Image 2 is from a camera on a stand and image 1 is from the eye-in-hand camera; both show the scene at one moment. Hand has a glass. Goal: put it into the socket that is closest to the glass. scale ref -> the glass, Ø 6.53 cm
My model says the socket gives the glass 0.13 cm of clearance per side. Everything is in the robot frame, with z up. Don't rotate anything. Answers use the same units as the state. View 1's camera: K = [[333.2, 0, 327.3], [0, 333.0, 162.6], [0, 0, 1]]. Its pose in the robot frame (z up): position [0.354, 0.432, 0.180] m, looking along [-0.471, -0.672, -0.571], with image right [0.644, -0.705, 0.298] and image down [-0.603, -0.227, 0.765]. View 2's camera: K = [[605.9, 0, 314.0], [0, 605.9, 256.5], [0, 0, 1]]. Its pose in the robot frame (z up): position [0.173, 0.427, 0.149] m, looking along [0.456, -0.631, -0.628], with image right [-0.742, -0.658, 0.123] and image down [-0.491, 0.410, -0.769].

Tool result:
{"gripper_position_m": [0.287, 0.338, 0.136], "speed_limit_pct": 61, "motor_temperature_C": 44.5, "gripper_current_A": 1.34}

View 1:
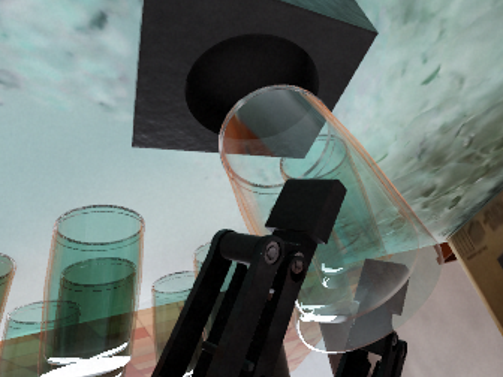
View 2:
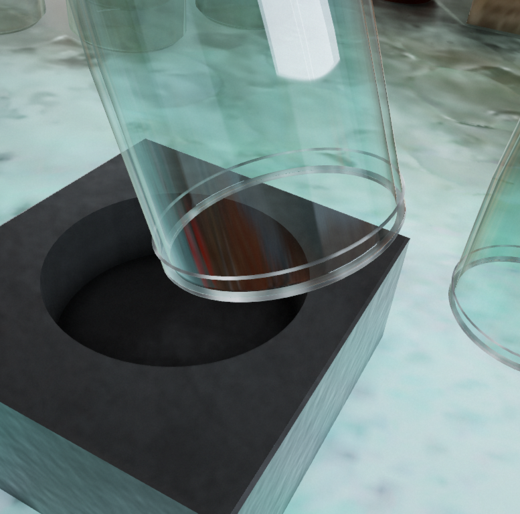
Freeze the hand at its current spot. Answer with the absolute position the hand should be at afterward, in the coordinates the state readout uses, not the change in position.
[0.287, 0.338, 0.136]
